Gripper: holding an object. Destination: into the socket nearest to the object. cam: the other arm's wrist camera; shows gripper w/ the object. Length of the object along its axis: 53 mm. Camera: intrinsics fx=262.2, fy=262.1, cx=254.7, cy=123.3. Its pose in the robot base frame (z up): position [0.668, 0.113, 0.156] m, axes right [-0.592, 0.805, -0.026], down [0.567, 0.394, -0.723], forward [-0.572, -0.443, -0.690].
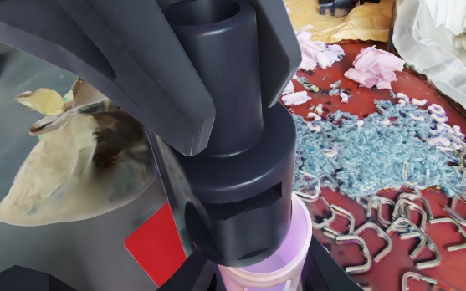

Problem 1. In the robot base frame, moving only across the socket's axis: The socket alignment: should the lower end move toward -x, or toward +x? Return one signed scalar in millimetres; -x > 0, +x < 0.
5
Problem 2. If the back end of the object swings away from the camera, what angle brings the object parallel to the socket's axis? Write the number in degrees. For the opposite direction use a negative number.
-2
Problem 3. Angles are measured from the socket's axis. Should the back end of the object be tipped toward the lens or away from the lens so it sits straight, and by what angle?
Toward the lens, 2°
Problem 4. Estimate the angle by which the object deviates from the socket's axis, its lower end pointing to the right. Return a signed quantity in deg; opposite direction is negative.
2
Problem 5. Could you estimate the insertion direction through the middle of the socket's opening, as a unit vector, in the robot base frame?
[0.00, 0.00, -1.00]
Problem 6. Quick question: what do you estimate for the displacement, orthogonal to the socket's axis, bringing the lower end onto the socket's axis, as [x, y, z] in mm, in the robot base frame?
[-5.3, 2.6, 0.0]
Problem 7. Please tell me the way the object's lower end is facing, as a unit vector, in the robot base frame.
[0.01, 0.05, -1.00]
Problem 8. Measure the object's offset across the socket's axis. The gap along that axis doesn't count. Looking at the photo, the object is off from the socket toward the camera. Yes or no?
Yes
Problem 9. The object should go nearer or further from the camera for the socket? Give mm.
Further, 2 mm.
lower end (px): [240, 214]
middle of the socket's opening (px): [260, 222]
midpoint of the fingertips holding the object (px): [246, 110]
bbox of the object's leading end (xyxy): [188, 173, 291, 268]
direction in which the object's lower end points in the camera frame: [0.06, 0.75, 0.66]
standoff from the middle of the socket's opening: 11 mm
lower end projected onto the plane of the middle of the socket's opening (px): [242, 231]
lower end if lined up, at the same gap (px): [259, 204]
